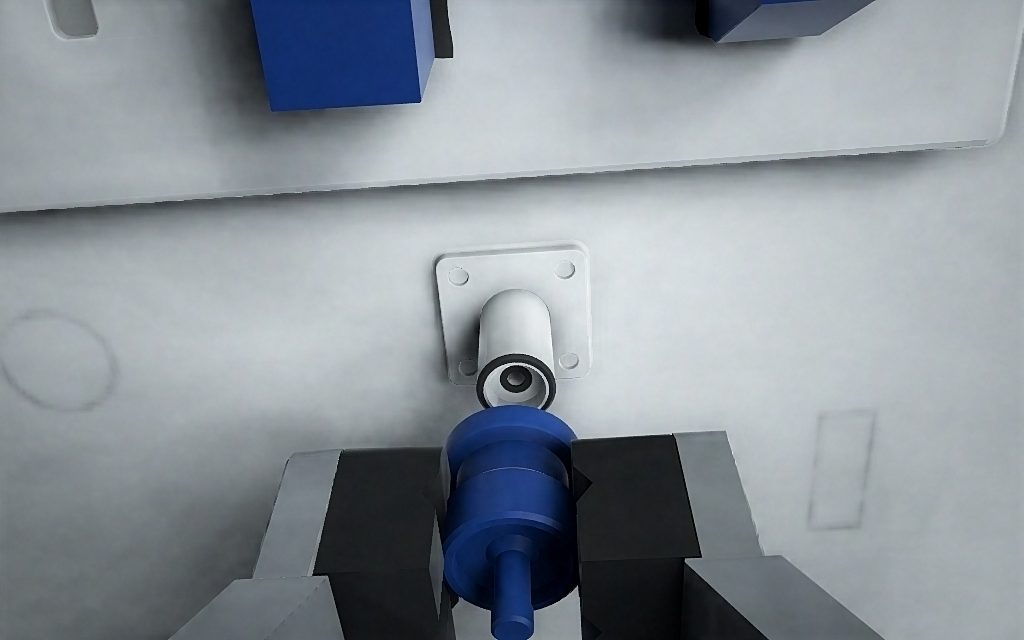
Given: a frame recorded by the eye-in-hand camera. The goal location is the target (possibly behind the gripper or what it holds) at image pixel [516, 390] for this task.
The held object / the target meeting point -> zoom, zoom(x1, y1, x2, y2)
zoom(290, 210, 720, 640)
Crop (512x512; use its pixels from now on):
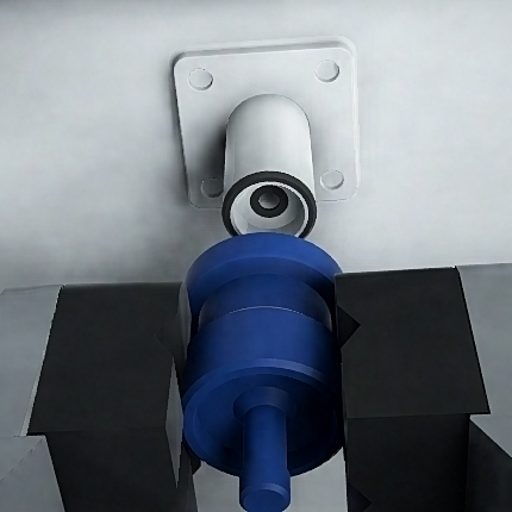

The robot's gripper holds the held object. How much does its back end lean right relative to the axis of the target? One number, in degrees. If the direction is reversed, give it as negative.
-0.5

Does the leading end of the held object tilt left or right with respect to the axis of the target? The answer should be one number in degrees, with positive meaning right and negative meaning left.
0.5

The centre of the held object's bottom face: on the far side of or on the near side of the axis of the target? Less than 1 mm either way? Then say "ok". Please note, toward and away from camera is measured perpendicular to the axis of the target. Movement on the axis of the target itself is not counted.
Far side

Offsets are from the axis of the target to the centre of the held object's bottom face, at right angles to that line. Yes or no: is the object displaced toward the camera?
No

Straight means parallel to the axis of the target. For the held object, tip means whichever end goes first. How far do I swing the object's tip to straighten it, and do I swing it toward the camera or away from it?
4.8°, away from the camera
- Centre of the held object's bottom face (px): [265, 293]
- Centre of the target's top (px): [269, 215]
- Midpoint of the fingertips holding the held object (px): [265, 322]
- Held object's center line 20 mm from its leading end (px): [264, 479]
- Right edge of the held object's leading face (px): [348, 292]
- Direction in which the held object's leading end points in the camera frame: [0.00, -0.55, 0.84]
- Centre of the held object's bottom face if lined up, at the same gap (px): [269, 235]
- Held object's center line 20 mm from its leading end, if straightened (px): [266, 462]
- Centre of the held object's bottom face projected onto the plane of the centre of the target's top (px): [264, 272]
